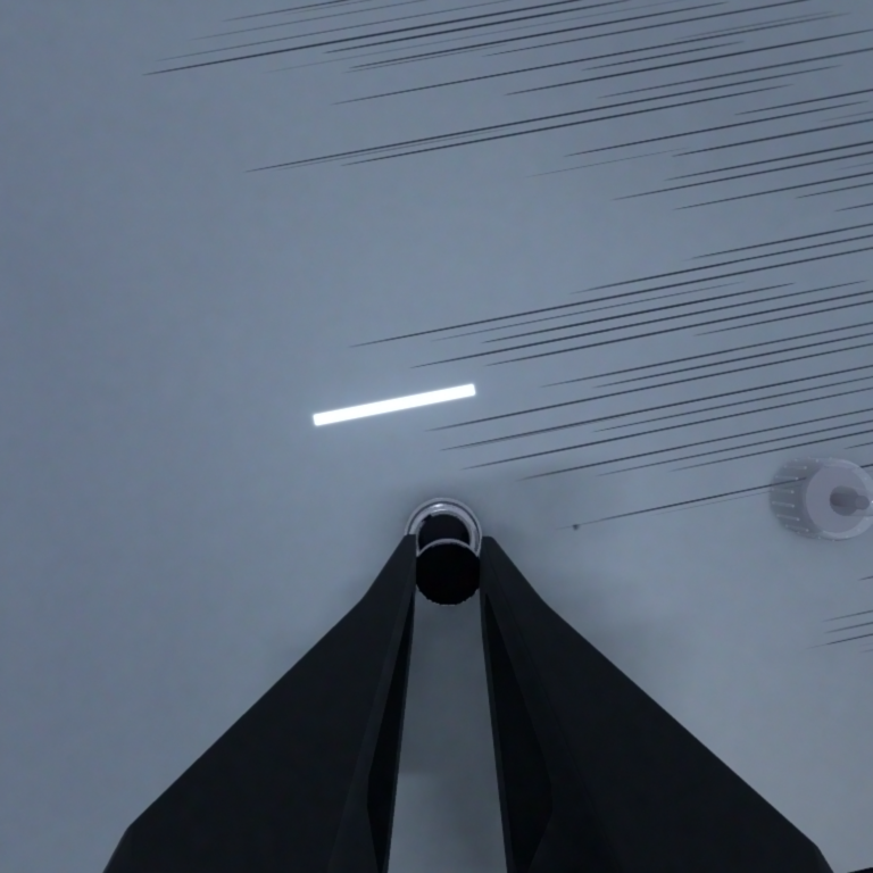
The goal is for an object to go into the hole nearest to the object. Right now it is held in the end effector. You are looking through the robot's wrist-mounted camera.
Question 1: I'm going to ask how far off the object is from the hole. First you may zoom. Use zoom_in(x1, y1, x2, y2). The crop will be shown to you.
zoom_in(360, 480, 520, 640)
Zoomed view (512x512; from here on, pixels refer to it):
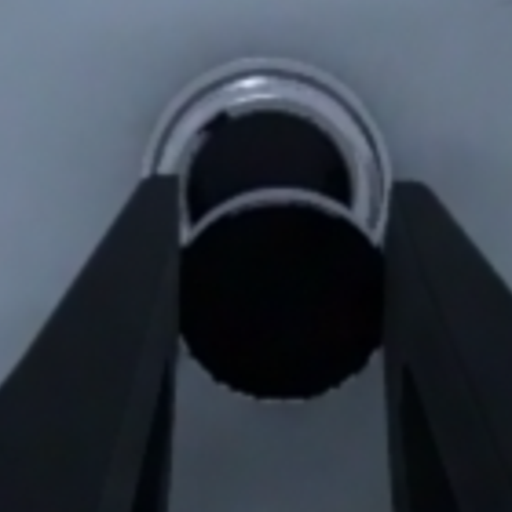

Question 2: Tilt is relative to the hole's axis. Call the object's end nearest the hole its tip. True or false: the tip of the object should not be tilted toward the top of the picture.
True

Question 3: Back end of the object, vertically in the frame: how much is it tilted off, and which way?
11°, down

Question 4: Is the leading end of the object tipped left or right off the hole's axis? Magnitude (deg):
right, 1°

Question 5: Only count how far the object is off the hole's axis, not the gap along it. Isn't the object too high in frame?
No

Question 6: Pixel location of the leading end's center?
(280, 285)

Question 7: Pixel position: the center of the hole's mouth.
(268, 196)

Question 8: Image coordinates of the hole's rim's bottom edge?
(268, 296)

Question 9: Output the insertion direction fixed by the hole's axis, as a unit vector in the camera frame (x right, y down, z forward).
[-0.01, 0.03, 1.00]

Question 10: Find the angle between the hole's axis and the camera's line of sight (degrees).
14°

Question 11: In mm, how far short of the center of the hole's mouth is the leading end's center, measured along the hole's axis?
Can't tell exactly when looking along the axis: probably 15 to 30 mm. A side view would help.

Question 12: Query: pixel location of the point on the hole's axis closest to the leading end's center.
(277, 264)

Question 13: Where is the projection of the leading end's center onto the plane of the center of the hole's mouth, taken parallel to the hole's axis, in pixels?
(271, 214)

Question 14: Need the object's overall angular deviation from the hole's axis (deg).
11°
